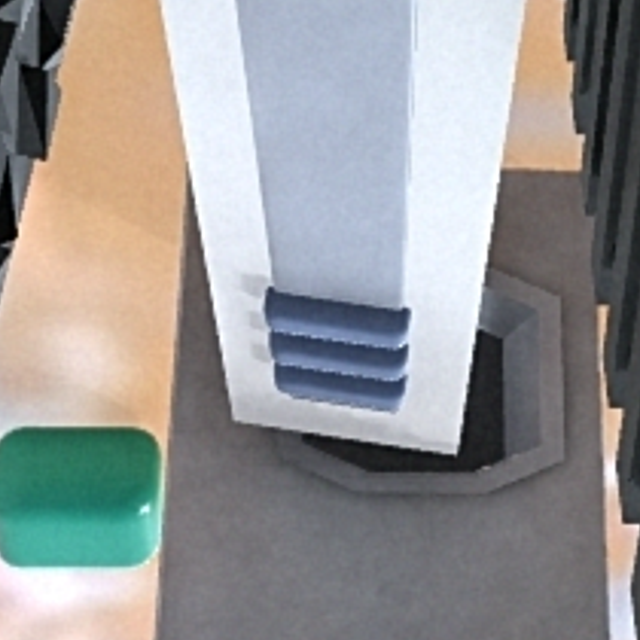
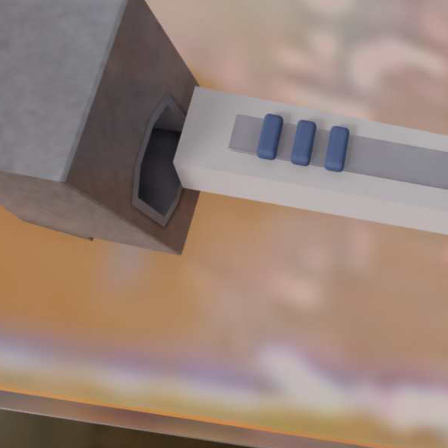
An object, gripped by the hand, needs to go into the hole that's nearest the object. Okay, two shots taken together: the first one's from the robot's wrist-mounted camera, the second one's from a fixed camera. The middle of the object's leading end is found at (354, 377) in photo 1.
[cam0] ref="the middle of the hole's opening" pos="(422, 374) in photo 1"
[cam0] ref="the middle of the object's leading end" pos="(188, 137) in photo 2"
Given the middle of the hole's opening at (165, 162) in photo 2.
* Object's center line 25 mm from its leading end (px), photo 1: (352, 271)
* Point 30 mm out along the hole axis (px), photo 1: (461, 333)
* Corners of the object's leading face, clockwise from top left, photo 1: (257, 304), (471, 336), (456, 455), (233, 420)
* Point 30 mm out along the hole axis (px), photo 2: (296, 184)
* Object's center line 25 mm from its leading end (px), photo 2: (302, 158)
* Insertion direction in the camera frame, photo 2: [-0.96, -0.20, 0.19]
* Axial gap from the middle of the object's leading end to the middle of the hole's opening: 4 mm
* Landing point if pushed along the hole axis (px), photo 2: (172, 135)
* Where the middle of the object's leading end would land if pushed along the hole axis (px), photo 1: (352, 382)
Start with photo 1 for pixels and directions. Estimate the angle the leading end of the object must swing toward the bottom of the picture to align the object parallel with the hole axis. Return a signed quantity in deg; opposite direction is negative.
-12
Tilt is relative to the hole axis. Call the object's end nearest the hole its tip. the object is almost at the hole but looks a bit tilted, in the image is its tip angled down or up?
its tip is angled down.
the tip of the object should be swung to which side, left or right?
left
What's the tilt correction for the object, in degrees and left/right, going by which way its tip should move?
4° left
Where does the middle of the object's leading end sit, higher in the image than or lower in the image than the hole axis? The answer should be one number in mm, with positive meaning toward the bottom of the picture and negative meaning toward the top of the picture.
1
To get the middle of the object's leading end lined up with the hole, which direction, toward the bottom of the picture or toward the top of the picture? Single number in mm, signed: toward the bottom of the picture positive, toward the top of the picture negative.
-1
